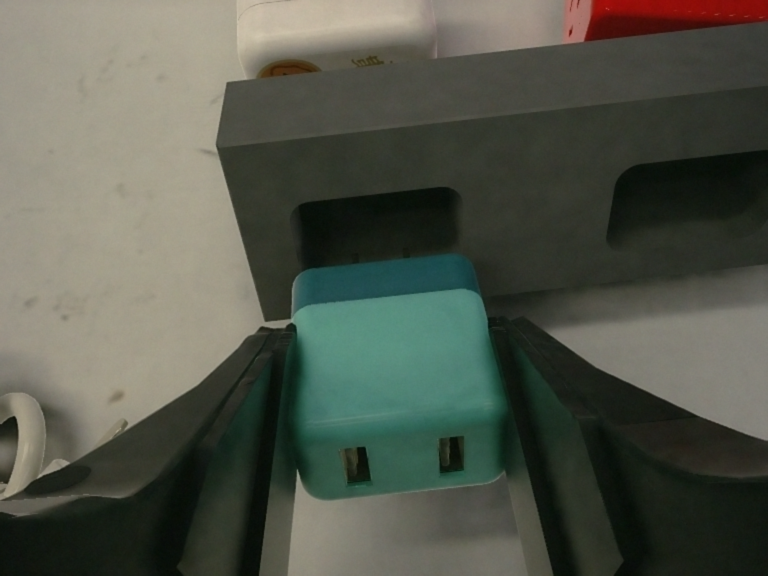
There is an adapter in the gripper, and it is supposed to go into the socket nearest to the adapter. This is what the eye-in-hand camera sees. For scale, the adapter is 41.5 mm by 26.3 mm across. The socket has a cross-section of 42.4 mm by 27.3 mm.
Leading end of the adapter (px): (380, 255)
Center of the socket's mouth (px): (379, 239)
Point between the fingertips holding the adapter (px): (391, 320)
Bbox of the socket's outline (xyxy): [285, 184, 463, 288]
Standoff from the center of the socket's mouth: 1.6 mm
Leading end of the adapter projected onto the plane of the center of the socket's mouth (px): (380, 251)
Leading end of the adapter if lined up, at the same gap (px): (379, 243)
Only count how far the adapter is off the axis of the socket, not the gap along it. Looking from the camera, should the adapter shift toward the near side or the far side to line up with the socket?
Near side
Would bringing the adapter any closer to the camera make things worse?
No
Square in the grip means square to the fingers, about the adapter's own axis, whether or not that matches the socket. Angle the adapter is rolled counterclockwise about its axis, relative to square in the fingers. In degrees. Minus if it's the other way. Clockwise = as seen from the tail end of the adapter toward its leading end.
1.7
